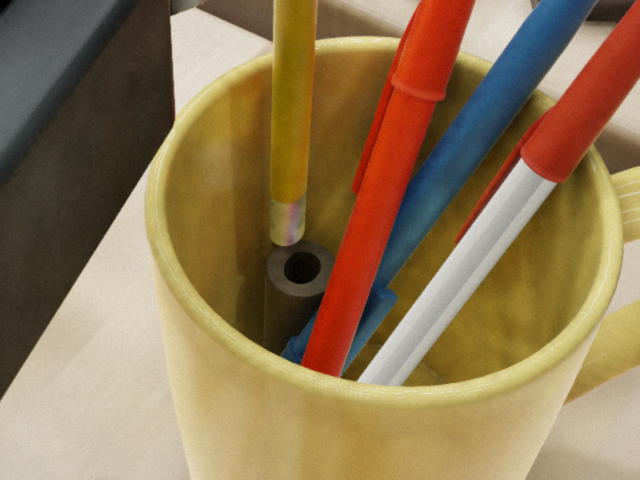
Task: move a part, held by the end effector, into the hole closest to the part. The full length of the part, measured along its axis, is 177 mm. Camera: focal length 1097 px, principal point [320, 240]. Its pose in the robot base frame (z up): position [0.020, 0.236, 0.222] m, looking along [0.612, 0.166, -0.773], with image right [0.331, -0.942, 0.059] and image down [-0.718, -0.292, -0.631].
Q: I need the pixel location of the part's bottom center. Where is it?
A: [286, 233]

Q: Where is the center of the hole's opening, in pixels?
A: [302, 267]

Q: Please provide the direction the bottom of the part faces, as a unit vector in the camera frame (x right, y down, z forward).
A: [-0.05, 0.63, 0.77]

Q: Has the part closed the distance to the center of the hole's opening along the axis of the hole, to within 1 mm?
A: No

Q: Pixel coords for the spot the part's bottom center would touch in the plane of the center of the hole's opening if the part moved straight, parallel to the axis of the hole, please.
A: [284, 266]

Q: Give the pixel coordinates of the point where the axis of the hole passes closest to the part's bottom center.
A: [304, 235]

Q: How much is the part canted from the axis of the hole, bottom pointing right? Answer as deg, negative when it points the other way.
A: 1

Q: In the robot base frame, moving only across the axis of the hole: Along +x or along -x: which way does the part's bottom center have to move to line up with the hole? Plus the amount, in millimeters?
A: +x, 1.1 mm

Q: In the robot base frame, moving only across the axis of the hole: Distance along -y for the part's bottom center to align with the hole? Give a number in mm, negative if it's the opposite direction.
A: 3.8

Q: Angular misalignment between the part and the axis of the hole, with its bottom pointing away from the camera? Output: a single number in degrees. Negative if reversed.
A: 0

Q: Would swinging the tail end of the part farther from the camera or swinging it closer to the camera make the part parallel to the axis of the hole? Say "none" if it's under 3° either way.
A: none

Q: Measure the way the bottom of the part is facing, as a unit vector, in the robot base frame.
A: [0.00, -0.01, -1.00]

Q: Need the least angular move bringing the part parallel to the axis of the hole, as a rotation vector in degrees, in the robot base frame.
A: [1, 0, 0]

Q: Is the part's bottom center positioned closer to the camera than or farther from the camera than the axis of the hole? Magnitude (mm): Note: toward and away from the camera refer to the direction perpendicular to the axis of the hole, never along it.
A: Farther, 0.1 mm

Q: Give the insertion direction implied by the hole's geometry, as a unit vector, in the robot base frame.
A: [0.00, 0.00, -1.00]
